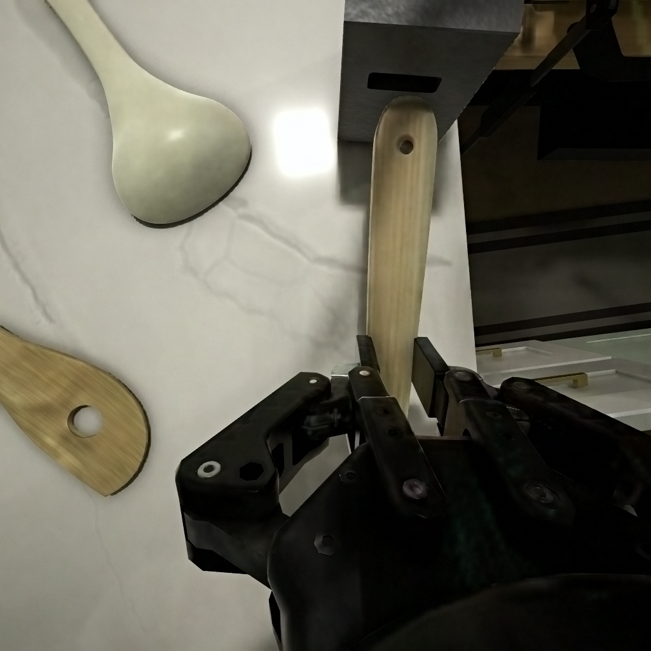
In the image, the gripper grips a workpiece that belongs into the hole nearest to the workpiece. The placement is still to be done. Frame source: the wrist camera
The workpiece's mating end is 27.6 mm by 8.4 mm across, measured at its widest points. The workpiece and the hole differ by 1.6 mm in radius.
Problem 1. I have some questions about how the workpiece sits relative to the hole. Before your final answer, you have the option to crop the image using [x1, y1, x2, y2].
[220, 40, 500, 320]
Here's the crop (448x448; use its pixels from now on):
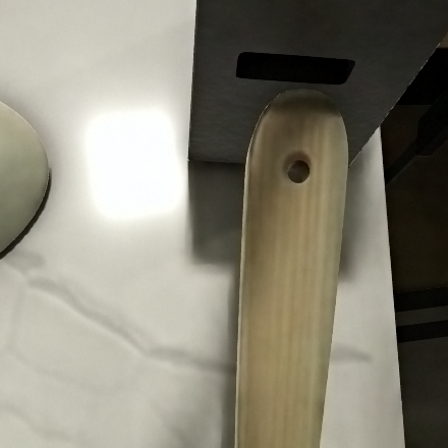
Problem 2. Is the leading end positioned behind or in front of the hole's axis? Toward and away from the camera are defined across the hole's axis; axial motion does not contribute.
behind
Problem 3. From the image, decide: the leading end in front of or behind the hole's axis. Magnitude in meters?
0.0020 m behind
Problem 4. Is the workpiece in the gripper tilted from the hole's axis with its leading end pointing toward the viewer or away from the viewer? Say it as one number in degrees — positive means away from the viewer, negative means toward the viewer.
-4
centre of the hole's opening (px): x=293, y=69
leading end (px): x=301, y=94
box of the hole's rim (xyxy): [234, 51, 358, 85]
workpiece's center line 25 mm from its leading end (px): x=293, y=191
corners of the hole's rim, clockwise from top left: x=239, y=51, x=358, y=59, x=344, y=85, x=234, y=78
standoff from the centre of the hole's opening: 0.0053 m
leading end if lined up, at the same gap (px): x=291, y=90
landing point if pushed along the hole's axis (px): x=303, y=73
